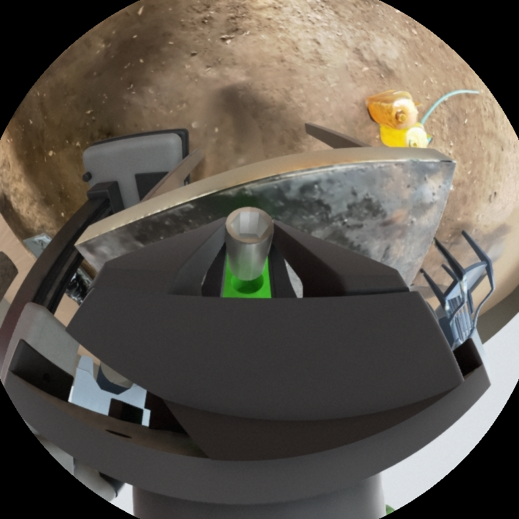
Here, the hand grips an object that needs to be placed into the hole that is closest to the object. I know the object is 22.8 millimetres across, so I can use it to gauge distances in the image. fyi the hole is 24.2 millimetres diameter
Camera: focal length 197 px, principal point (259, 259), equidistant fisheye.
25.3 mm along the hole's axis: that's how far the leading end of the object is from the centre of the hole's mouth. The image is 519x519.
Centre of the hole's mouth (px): (247, 280)
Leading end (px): (246, 264)
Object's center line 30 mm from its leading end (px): (248, 234)
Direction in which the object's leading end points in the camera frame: [-0.09, 0.51, 0.85]
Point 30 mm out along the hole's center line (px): (246, 250)
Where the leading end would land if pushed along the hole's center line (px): (247, 289)
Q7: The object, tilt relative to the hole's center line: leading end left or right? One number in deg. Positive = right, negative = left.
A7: -3
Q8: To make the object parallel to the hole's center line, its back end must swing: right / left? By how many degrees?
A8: Left, 3°
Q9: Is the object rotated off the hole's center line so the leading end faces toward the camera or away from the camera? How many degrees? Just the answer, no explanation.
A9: Away, 14°
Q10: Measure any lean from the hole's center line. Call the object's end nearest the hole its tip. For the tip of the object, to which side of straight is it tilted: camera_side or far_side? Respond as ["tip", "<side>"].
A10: ["tip", "far_side"]
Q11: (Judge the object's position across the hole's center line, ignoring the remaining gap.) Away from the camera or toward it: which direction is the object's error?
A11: Toward the camera.
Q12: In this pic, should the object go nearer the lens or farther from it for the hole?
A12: Farther
